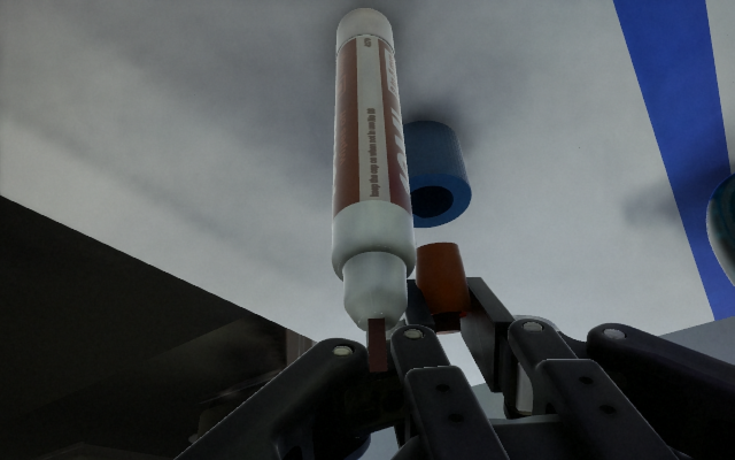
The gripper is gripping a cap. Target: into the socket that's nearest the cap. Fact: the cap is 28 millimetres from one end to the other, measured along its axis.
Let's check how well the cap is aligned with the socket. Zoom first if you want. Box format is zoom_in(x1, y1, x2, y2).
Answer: zoom_in(310, 140, 560, 390)
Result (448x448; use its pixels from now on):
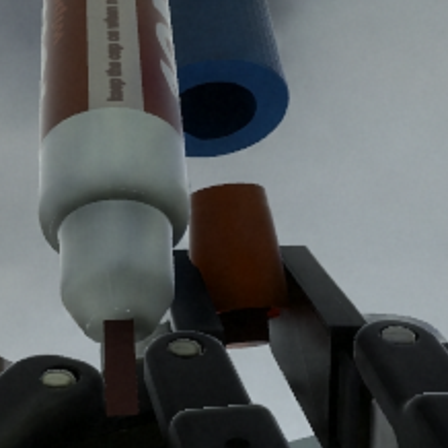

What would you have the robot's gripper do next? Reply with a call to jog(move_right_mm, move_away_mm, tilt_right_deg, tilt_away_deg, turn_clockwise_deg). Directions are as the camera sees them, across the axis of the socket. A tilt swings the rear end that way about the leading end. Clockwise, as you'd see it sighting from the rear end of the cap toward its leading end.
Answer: jog(-0.2, 4.9, 3, -18, 0)

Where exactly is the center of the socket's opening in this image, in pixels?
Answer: (211, 111)

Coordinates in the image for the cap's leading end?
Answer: (227, 194)

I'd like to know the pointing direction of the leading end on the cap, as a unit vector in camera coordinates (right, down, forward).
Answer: [-0.07, -0.94, 0.32]

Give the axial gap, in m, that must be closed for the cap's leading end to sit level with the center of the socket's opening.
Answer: 0.024 m

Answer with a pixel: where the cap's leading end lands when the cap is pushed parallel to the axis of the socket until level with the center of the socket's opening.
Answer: (210, 96)
